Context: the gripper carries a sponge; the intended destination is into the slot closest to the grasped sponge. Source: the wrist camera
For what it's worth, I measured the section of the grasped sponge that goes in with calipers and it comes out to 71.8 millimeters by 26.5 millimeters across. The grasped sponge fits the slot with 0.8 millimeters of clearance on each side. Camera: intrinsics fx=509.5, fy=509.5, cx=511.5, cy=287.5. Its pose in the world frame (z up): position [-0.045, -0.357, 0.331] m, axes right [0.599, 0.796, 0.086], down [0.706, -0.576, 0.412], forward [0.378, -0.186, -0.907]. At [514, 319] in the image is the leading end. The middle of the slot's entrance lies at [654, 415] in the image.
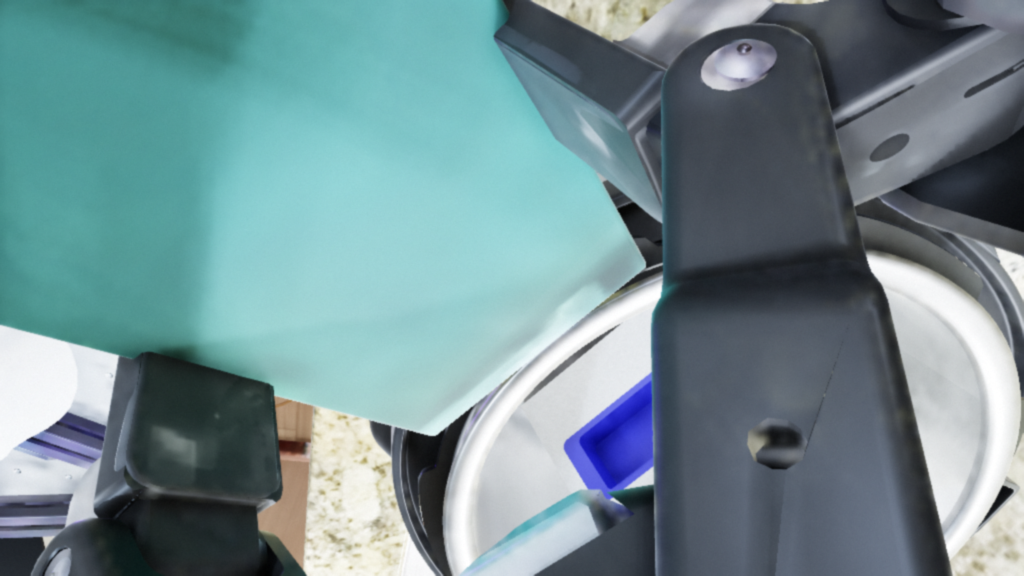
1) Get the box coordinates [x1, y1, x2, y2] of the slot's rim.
[576, 343, 740, 490]
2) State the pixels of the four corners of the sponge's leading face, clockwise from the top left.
[399, 364], [591, 206], [649, 266], [434, 439]
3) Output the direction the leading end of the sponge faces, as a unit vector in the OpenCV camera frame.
[0.43, 0.38, 0.82]
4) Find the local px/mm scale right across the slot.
2.2
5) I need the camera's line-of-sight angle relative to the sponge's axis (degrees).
33
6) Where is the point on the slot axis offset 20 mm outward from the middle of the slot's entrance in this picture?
[641, 404]
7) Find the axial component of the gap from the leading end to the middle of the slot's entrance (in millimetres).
126.6
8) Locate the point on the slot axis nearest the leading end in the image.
[527, 307]
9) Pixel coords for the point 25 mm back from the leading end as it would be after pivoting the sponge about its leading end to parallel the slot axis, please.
[463, 279]
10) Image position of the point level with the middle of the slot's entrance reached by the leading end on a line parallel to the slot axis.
[646, 423]
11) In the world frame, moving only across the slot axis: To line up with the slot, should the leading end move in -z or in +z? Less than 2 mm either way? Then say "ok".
ok
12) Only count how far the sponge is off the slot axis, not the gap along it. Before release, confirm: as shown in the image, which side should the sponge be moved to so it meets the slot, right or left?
Right
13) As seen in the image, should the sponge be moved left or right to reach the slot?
Right
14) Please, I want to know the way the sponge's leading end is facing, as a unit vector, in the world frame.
[0.84, -0.03, -0.55]
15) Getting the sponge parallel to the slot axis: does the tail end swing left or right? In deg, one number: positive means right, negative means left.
-3
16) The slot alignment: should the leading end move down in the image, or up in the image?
up
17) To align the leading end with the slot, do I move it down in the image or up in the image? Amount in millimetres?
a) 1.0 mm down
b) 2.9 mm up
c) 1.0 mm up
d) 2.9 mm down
b
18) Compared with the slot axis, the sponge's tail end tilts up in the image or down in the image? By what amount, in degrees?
4 degrees down
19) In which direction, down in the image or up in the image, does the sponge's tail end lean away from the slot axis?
down
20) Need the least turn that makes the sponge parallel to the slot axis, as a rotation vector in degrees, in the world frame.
[1, -5, 1]
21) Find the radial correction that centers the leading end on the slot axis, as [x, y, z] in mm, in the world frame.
[-0.5, 4.8, -0.9]
